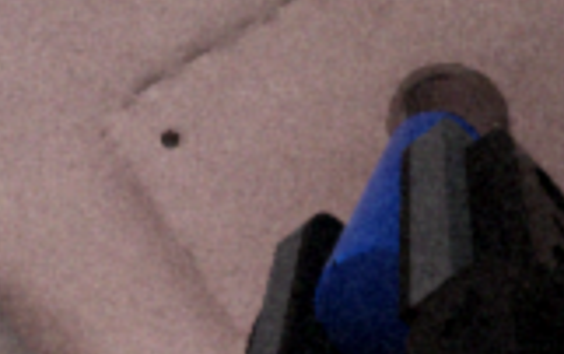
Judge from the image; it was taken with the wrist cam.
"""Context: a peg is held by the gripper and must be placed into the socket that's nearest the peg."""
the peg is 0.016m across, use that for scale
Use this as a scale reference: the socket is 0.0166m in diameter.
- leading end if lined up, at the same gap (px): [439, 159]
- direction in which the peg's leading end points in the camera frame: [0.10, -0.35, 0.93]
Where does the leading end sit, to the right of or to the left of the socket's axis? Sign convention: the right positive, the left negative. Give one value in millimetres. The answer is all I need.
0
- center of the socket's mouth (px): [448, 125]
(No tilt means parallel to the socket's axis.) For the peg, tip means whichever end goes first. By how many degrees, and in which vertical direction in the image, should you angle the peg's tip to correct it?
7° down
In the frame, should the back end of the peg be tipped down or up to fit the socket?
up
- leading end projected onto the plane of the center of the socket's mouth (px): [446, 124]
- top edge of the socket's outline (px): [448, 78]
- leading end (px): [437, 158]
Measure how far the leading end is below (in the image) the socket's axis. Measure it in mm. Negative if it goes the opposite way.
0
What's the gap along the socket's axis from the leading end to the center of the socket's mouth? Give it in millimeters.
Unclear from nearly end-on: roughly 23 to 43 mm. A look from the side would help.
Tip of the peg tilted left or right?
Right
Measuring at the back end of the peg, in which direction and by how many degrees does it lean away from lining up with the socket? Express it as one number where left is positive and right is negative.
+3°
